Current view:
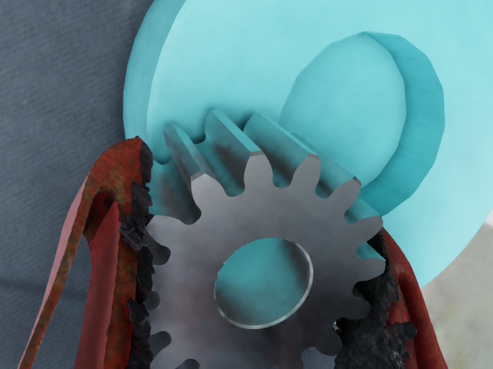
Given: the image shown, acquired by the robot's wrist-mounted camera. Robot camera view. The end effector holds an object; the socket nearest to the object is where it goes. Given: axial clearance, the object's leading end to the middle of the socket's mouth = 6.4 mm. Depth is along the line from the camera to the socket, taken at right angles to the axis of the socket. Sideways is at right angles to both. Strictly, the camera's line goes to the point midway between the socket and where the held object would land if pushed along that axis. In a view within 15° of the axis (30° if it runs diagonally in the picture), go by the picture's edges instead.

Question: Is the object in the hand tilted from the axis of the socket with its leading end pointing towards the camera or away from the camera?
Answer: Away
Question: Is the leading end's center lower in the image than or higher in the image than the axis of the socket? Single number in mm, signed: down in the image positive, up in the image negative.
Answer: 30.7
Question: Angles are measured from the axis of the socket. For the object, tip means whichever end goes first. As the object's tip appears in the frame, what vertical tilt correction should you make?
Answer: Tip tilted down
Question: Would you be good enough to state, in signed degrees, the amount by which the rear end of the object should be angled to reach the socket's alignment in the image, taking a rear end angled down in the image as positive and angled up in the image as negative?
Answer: -5°
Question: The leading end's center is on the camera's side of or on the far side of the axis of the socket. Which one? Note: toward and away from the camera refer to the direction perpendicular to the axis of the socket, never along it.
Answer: Camera's side
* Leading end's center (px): (223, 215)
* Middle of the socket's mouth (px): (367, 131)
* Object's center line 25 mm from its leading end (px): (264, 282)
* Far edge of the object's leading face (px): (303, 258)
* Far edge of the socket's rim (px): (426, 176)
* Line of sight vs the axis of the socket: 36°
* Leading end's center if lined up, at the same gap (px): (383, 138)
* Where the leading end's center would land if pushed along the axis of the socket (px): (214, 204)
